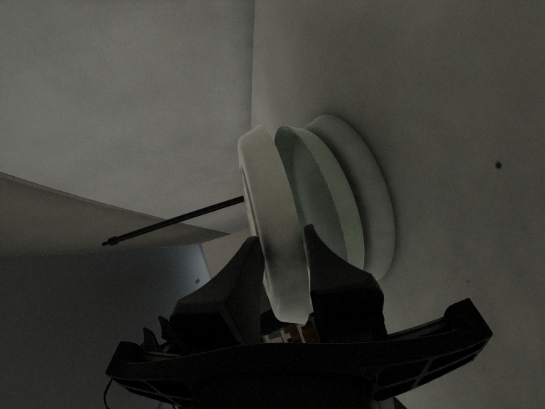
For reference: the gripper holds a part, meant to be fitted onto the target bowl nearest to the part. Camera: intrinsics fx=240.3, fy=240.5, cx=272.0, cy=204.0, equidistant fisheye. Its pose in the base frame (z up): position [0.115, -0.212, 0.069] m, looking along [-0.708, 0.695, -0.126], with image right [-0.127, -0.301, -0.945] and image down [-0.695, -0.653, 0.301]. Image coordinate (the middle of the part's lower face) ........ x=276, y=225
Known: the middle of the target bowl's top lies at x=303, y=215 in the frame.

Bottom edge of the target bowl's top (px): x=330, y=298
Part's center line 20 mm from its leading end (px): x=255, y=230
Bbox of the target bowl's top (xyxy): [274, 126, 348, 301]
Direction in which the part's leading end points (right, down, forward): [0.97, -0.20, 0.14]
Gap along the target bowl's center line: 31.4 mm
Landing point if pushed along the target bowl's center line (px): x=307, y=215
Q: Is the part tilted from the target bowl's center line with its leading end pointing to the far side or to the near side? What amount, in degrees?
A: Far side, 1.3°
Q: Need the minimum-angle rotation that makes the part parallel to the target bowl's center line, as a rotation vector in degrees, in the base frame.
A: [4, -5, 0]
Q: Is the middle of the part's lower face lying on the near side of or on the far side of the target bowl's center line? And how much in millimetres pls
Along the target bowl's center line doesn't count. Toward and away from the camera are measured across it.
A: Unclear from this view: probably between 21.0 mm to the near side and 2.0 mm to the near side. A closer look or another angle would help.
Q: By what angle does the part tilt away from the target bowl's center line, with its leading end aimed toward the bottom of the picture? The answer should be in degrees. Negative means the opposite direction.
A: +5.8
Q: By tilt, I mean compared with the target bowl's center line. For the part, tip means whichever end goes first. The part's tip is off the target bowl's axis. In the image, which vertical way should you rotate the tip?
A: Up
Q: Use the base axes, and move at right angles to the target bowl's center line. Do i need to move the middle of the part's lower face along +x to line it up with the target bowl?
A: No
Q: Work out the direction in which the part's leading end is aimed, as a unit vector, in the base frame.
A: [-0.08, -0.06, -0.99]
